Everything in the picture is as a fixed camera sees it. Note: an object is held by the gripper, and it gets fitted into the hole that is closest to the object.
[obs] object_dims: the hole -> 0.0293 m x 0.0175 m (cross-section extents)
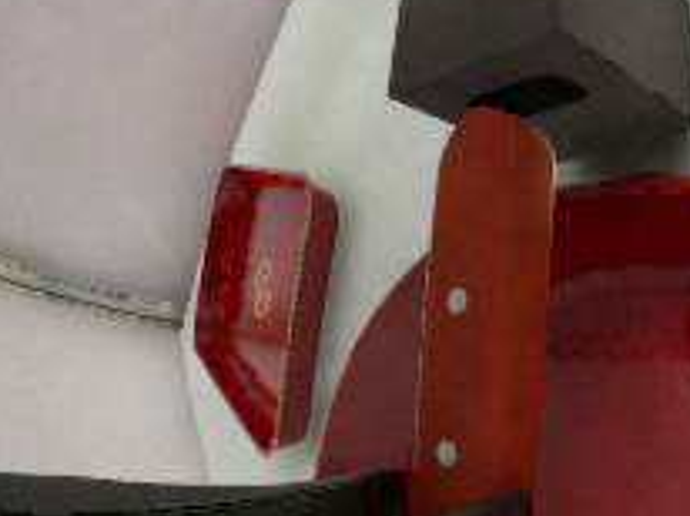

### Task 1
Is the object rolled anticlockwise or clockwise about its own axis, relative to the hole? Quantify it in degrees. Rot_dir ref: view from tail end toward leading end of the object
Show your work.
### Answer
Across its leading end, its midline runs from (480, 125) to (519, 113)
Matched to the hole, that would run from (480, 125) to (519, 113)
So it's rolled about 0°
=> 0°

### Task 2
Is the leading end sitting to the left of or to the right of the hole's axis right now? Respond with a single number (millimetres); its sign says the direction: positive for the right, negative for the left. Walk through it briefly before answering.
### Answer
Leading end at (499, 119), hole at (526, 99)
Gap along the axis ≈ 7.5 mm
Pushed straight in, it lands at (500, 89)
Its miss has a component of 26.7 px to the left
Scale that way ≈ 4.2 px/mm
Offset = 26.7 / 4.2 = 6.4 mm
=> -6.4

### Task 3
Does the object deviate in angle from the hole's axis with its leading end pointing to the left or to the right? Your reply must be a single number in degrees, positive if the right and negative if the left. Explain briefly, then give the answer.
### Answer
Leading end at (499, 119)
50 mm back along its center line: (481, 341)
If it were straight, that would be at (495, 342)
The difference has a component of 13.2 px to the left
At about 4.93 px/mm, that's 13.2 / 4.93 = 2.7 mm
Its tail end leans asin(2.7 / 50) = 3° that way, so its leading end points to the right
=> 3
